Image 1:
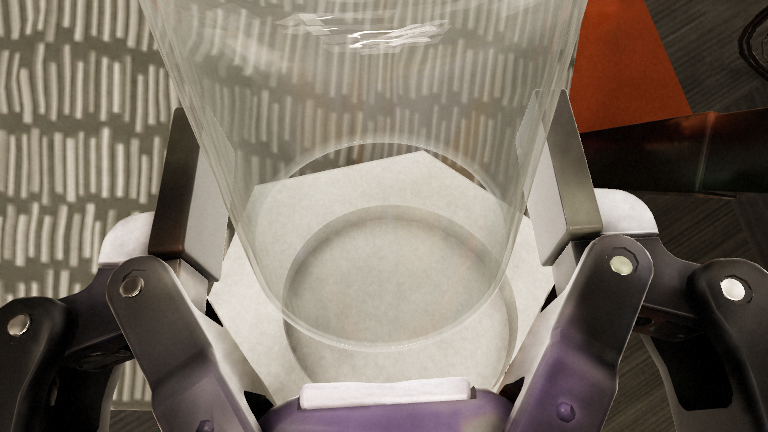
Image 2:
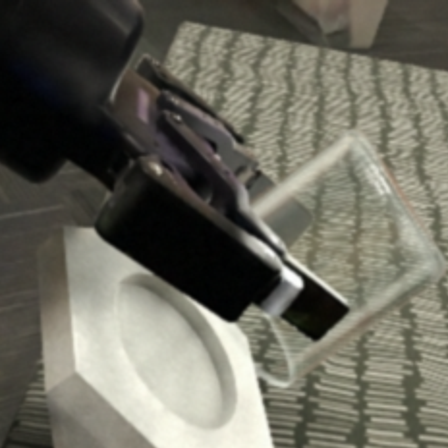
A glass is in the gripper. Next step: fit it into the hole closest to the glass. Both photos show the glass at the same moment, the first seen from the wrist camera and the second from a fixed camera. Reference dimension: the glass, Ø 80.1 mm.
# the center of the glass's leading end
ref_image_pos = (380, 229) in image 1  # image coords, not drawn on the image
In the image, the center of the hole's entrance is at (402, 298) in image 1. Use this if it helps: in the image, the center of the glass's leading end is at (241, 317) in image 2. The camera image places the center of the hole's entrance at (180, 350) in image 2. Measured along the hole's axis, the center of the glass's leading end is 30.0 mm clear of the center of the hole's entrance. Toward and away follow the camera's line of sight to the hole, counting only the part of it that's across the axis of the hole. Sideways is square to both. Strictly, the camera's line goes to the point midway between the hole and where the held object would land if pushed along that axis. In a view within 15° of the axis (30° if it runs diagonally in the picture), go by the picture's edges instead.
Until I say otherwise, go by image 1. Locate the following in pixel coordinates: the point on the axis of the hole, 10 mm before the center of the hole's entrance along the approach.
(406, 285)
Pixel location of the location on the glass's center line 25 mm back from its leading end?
(377, 175)
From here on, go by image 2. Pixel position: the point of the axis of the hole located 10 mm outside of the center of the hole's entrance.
(196, 340)
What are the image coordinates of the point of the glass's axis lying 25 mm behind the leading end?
(282, 286)
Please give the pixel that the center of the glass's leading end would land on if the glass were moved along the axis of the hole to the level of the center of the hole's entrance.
(194, 346)
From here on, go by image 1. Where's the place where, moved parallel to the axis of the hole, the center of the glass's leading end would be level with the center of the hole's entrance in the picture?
(371, 275)
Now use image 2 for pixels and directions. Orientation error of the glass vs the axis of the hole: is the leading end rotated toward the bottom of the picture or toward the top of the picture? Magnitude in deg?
3° down
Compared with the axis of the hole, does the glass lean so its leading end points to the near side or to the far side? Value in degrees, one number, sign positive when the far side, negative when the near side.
-7
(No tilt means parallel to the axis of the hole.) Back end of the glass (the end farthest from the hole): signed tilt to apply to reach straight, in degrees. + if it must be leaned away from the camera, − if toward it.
-7°
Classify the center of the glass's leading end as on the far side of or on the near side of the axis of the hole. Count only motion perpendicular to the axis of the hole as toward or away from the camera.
far side
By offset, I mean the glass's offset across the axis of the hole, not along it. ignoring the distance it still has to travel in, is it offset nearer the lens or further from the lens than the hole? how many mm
further from the lens, 14 mm
